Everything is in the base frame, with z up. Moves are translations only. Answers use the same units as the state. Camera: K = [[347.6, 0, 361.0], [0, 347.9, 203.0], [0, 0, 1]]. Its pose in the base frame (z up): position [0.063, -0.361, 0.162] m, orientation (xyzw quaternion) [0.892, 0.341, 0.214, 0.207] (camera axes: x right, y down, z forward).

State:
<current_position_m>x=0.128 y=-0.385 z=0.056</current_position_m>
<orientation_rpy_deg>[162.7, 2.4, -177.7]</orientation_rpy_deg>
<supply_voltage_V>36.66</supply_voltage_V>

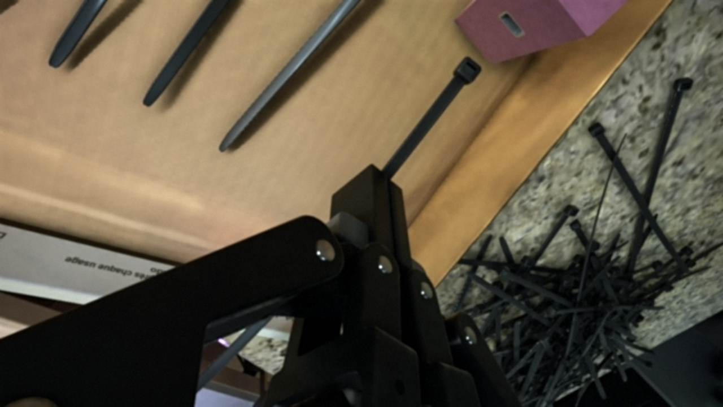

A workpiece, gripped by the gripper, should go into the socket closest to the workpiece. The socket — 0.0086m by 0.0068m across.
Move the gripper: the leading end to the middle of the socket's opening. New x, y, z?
x=0.129 y=-0.368 z=0.055
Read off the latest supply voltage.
36.66 V
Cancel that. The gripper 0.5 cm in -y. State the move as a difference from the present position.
x=0.000 y=-0.005 z=0.000
